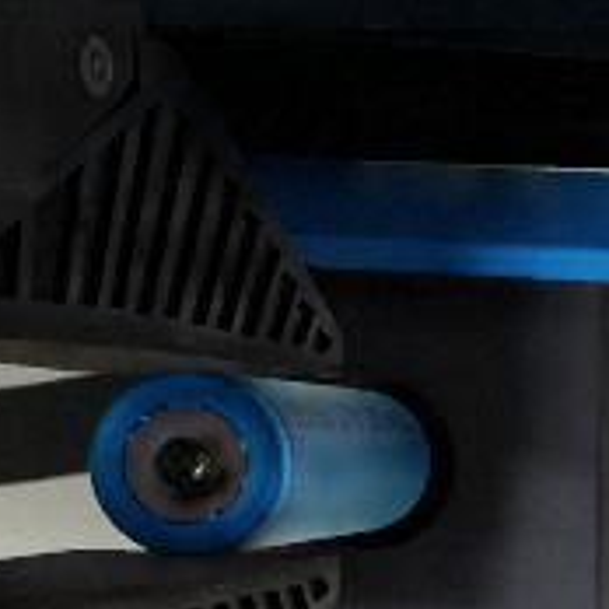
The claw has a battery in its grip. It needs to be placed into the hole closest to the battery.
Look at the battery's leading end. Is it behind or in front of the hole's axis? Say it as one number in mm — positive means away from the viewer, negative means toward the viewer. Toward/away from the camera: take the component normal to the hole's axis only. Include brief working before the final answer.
Leading end at [359, 461], hole at [368, 463]
Gap along the axis ≈ 15.6 mm
Pushed straight in, it lands at [396, 460]
Its miss has a component of 28.4 px toward the viewer
Scale that way ≈ 7.3 px/mm
Offset = 28.4 / 7.3 = 3.9 mm
Answer: -3.9
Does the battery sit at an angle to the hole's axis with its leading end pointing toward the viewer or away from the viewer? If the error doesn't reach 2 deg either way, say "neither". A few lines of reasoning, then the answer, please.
Leading end at [359, 461]
50 mm back along its center line: [238, 462]
If it were straight, that would be at [201, 461]
The difference has a component of 36.9 px toward the viewer
At about 9.62 px/mm, that's 36.9 / 9.62 = 3.8 mm
Its rear end leans asin(3.8 / 50) = 4° that way, so its leading end points away from the viewer
Answer: away
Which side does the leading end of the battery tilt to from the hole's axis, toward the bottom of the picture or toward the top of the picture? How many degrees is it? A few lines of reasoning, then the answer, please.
Leading end at [359, 461]
50 mm back along its center line: [238, 462]
If it were straight, that would be at [201, 461]
The difference has a component of 1.4 px toward the bottom of the picture
At about 9.52 px/mm, that's 1.4 / 9.52 = 0.1 mm
Its rear end leans asin(0.1 / 50) = 0° that way
Answer: 0 deg
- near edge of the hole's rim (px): [454, 463]
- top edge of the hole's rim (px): [367, 377]
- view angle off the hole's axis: 18 deg
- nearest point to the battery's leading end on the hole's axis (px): [329, 464]
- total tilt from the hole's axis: 4 deg
